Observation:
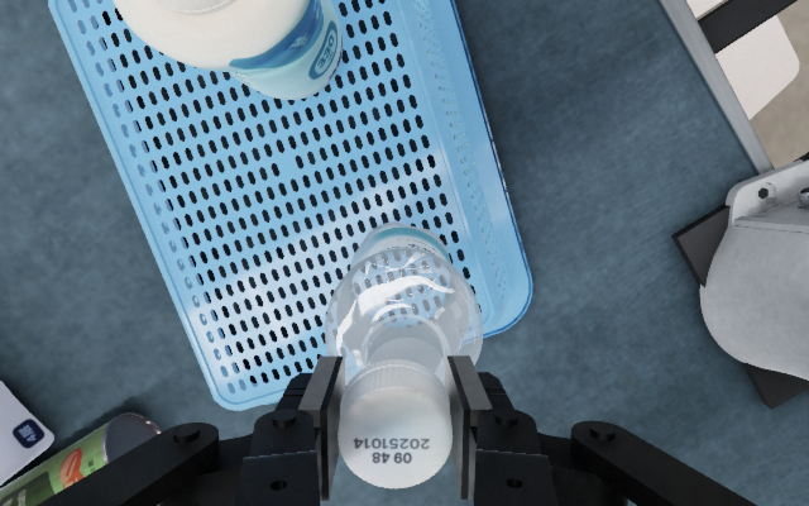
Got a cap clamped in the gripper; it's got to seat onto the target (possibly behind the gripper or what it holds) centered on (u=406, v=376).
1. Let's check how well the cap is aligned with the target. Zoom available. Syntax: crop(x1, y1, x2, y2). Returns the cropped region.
crop(330, 270, 520, 460)
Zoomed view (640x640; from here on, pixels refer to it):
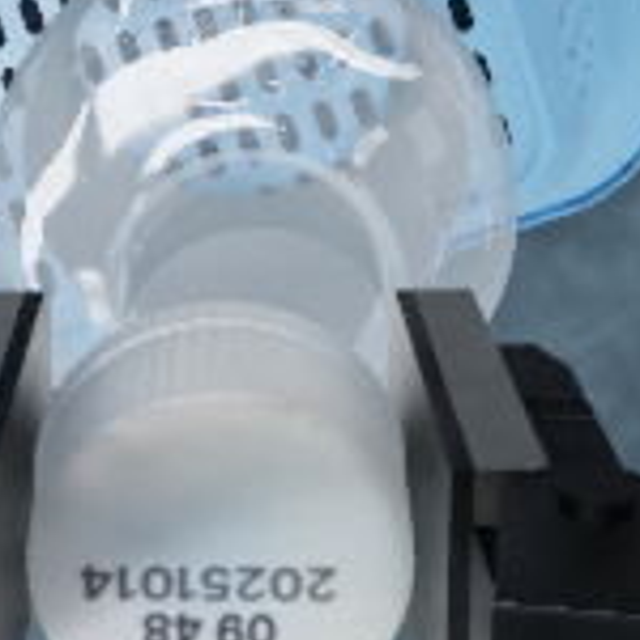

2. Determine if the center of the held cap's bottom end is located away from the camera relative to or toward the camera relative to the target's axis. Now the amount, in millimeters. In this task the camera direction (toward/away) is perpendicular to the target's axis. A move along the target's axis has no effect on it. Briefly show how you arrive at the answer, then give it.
Leading end at (221, 469), target at (257, 359)
Gap along the axis ≈ 14.6 mm
Pushed straight on, it lands at (221, 394)
Its miss has a component of 33.8 px away from the camera
Scale that way ≈ 10.42 px/mm
Offset = 33.8 / 10.42 = 3.2 mm
Answer: away, 3.2 mm

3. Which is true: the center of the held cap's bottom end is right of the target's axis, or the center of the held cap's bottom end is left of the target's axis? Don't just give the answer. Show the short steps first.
Leading end at (221, 469), target at (257, 359)
Gap along the axis ≈ 14.6 mm
Pushed straight on, it lands at (221, 394)
Its miss has a component of 37.0 px left
Scale that way ≈ 11.15 px/mm
Offset = 37.0 / 11.15 = 3.3 mm
Answer: left

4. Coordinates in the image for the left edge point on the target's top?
(117, 363)

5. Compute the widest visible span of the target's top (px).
278 px

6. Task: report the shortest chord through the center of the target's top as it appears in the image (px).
257 px

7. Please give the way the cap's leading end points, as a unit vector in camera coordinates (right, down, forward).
[-0.01, -0.24, 0.97]

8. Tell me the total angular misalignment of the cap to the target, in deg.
4°
